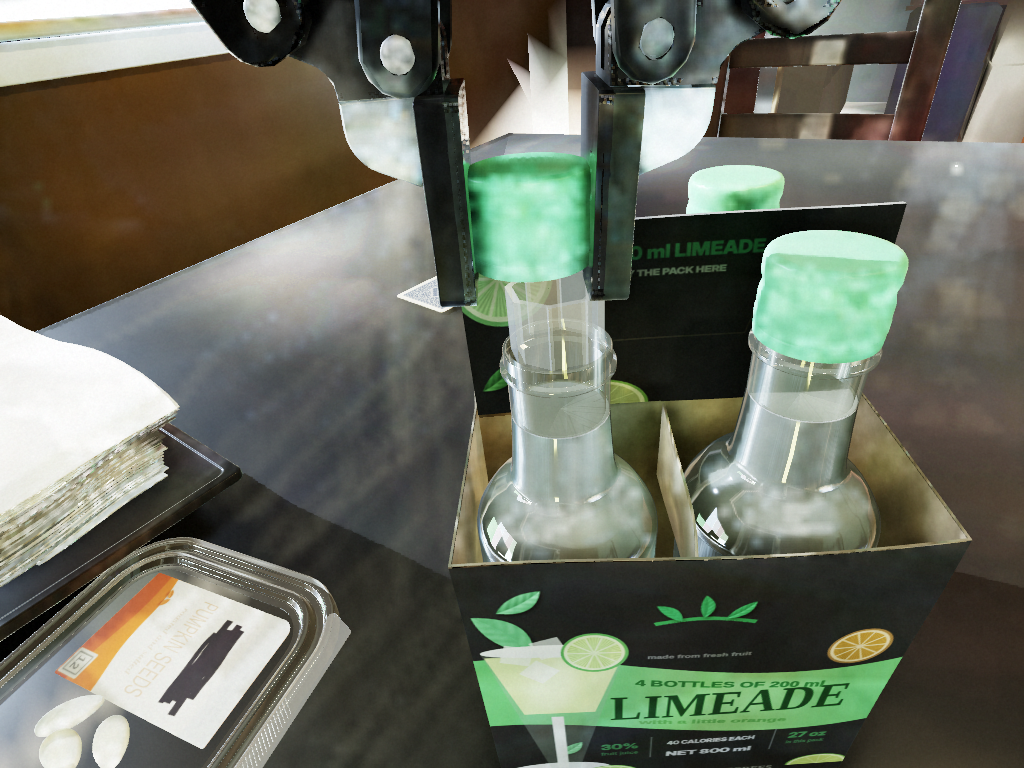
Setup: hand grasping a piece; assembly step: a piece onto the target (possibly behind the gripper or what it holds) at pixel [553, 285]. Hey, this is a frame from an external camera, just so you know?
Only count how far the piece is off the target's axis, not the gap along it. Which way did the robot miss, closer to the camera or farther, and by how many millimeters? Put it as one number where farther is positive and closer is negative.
+4.0 mm

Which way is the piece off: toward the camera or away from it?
Away from the camera, 4.0 mm.

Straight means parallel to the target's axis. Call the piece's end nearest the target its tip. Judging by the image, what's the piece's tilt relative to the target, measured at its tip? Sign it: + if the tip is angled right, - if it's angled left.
-1.6°

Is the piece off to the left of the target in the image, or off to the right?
It's off to the left.

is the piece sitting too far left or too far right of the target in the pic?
too far left
